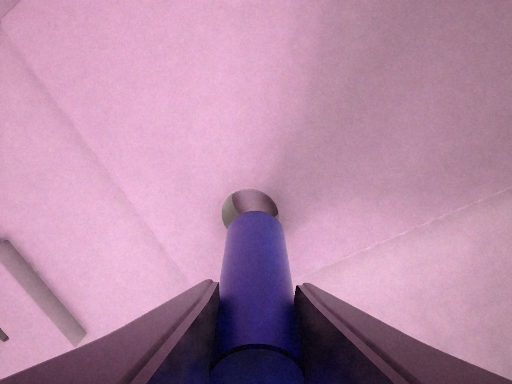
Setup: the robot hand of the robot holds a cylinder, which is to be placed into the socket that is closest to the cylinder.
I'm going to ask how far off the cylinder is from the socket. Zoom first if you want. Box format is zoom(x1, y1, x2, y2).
zoom(70, 94, 360, 384)
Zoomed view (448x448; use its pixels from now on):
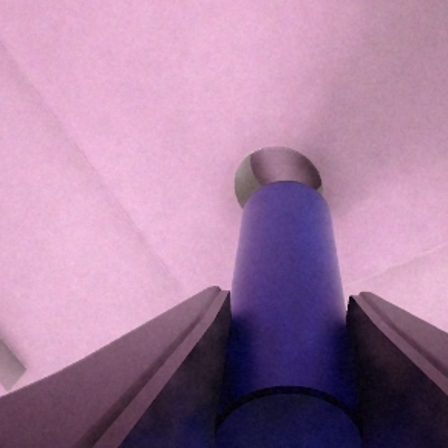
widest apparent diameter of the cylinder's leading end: 89 px
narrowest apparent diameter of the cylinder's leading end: 79 px
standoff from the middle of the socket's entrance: 7.4 mm
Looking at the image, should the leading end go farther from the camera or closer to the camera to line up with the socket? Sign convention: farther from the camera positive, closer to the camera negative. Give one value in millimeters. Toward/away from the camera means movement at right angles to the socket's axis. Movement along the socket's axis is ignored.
-1.3
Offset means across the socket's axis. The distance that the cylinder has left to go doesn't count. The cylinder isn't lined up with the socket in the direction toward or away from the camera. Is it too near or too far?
Too far
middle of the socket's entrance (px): (277, 188)
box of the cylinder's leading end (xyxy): [241, 178, 331, 258]
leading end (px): (286, 219)
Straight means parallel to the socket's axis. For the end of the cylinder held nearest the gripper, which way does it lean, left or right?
right
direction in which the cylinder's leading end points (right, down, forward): [-0.01, -0.36, 0.93]
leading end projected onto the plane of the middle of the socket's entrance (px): (292, 201)
